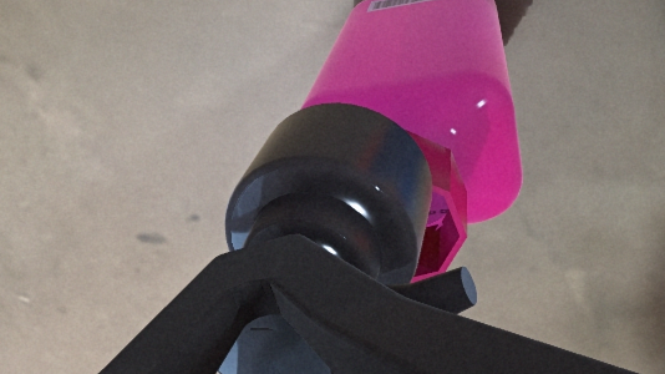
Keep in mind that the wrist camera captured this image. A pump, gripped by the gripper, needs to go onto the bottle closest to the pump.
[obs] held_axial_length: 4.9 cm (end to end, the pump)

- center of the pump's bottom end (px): (344, 182)
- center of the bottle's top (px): (396, 231)
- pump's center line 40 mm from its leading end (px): (287, 315)
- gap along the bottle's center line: 5.6 mm
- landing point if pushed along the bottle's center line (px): (348, 169)
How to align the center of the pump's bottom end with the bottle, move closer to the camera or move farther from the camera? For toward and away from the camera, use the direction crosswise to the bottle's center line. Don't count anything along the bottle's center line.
farther
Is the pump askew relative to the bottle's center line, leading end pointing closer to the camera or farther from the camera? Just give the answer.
closer
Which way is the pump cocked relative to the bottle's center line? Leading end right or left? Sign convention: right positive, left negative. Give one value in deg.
4
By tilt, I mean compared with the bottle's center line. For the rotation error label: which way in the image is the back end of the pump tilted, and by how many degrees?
Left, 4°
